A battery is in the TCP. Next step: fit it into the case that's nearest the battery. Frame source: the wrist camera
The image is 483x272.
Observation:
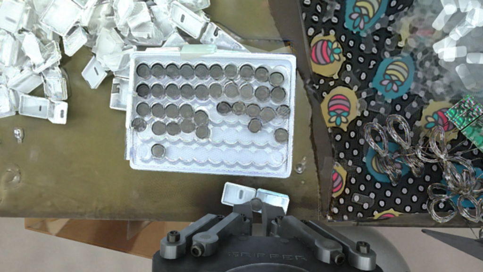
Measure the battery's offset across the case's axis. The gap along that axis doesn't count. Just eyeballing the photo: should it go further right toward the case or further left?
It should go further right.
